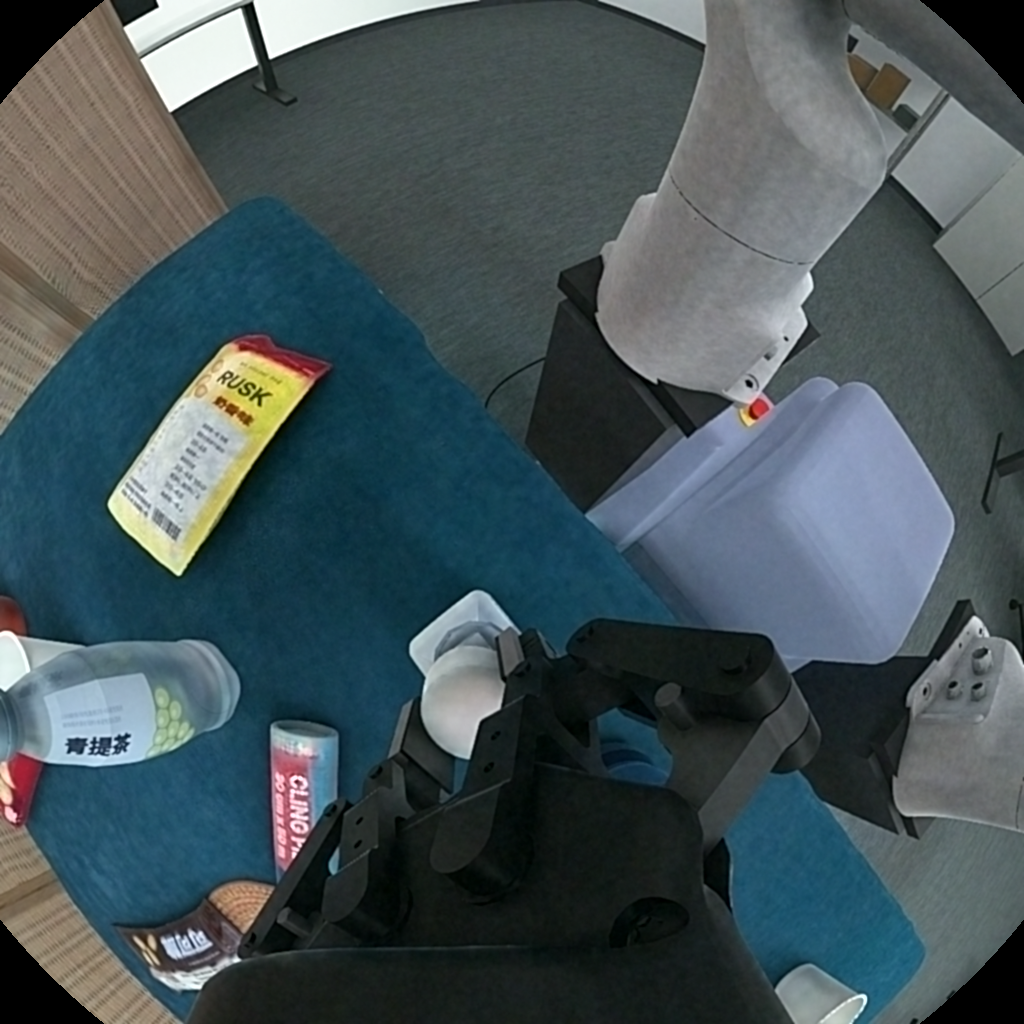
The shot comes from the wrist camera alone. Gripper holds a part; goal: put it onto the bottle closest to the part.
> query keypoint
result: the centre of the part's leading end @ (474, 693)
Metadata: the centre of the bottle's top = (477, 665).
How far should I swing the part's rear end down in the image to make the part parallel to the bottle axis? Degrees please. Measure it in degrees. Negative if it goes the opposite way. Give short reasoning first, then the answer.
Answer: Leading end at (474, 693)
10 mm back along its center line: (474, 707)
If it were straight, that would be at (473, 698)
The difference has a component of 9.5 px down in the image
At about 2.94 px/mm, that's 9.5 / 2.94 = 3.2 mm
Its rear end leans asin(3.2 / 10) = 19° that way, so its leading end points up in the image
=> -19
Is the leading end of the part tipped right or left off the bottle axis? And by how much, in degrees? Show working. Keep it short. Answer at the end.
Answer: Leading end at (474, 693)
10 mm back along its center line: (474, 707)
If it were straight, that would be at (473, 698)
The difference has a component of 0.8 px right
At about 3.09 px/mm, that's 0.8 / 3.09 = 0.3 mm
Its rear end leans asin(0.3 / 10) = 2° that way, so its leading end points left
=> 2° left
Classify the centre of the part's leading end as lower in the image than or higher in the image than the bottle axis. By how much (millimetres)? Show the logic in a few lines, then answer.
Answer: Leading end at (474, 693), bottle at (477, 665)
Gap along the axis ≈ 6.0 mm
Pushed straight on, it lands at (474, 690)
Its miss has a component of 24.6 px down in the image
Scale that way ≈ 2.71 px/mm
Offset = 24.6 / 2.71 = 9.1 mm
=> 9.1 mm lower
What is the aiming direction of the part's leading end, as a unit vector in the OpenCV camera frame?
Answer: [-0.09, -0.11, 0.99]
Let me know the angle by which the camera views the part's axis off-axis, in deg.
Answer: 29
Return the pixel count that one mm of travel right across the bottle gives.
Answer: 2.8
